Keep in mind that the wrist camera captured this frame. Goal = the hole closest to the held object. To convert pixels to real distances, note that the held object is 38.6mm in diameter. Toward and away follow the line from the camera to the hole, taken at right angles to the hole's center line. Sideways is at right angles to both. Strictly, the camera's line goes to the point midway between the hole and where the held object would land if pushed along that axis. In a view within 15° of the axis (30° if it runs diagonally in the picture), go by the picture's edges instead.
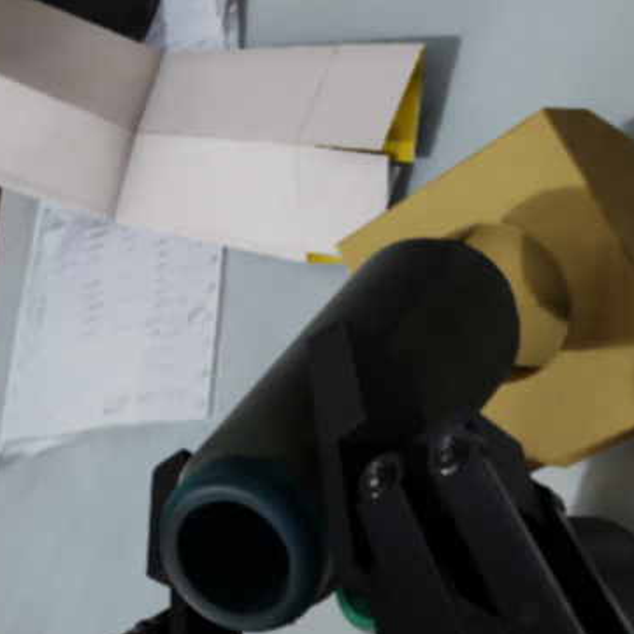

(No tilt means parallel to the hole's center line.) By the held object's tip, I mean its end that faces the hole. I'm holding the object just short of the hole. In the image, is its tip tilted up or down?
Up

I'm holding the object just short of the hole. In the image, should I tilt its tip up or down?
Down

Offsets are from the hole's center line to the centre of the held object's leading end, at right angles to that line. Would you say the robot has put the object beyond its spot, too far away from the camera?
No

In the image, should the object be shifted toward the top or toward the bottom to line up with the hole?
Toward the bottom

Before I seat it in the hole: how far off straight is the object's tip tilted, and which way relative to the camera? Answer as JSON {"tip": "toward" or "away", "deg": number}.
{"tip": "away", "deg": 6}

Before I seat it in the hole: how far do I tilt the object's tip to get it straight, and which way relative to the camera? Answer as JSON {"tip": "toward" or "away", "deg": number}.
{"tip": "toward", "deg": 6}

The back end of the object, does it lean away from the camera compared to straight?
No
